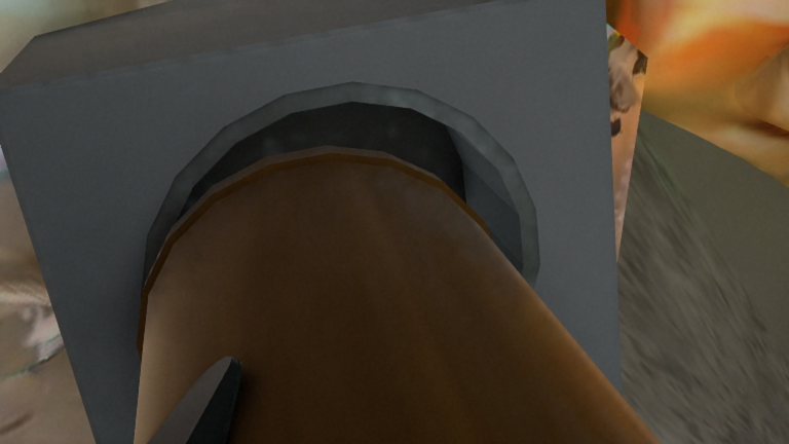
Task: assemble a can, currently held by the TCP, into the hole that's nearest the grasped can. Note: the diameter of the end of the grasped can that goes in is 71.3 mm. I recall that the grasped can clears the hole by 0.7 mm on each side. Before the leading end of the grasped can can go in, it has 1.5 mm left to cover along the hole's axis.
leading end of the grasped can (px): (325, 313)
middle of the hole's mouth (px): (350, 280)
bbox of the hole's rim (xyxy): [163, 103, 522, 434]
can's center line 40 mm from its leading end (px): (359, 427)
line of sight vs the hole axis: 26°
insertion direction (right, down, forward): [-0.23, -0.35, 0.91]
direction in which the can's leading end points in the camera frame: [-0.21, -0.36, 0.91]
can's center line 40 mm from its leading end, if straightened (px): (364, 424)
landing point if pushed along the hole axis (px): (324, 310)

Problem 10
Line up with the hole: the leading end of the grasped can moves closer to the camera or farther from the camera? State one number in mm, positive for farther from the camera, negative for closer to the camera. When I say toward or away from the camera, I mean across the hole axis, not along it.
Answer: -3.9

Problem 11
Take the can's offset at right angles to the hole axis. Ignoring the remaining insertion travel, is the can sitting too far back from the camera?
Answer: Yes.

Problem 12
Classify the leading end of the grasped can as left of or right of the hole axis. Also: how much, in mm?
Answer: left, 7.0 mm

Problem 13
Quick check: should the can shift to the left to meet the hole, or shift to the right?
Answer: It should shift to the right.

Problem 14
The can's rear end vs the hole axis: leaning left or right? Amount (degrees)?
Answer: left, 1°

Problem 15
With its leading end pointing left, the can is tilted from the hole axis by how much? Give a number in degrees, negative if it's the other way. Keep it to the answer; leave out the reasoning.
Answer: -1
